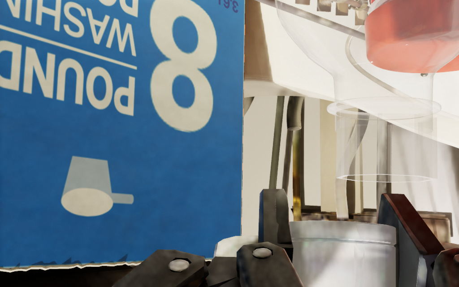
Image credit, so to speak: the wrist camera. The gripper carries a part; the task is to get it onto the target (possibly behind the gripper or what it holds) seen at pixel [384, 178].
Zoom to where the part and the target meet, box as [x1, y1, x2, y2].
[179, 7, 459, 287]
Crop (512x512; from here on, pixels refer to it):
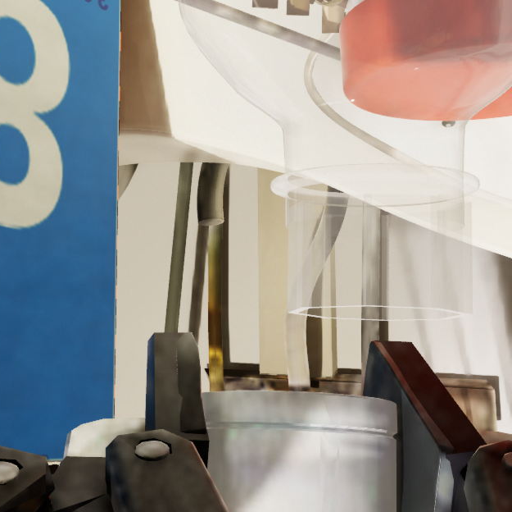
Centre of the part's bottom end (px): [291, 400]
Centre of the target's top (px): [376, 313]
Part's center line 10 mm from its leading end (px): [290, 467]
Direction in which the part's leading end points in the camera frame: [0.05, -0.97, 0.22]
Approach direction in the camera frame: [0.04, -0.99, 0.14]
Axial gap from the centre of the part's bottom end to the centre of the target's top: 13.2 mm
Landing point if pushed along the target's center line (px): [292, 313]
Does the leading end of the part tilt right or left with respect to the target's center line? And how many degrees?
1° left
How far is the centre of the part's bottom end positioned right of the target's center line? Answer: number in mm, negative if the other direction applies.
-12.4
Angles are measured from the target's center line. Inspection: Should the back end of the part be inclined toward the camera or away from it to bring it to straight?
The back end should be inclined 5° away from the camera.
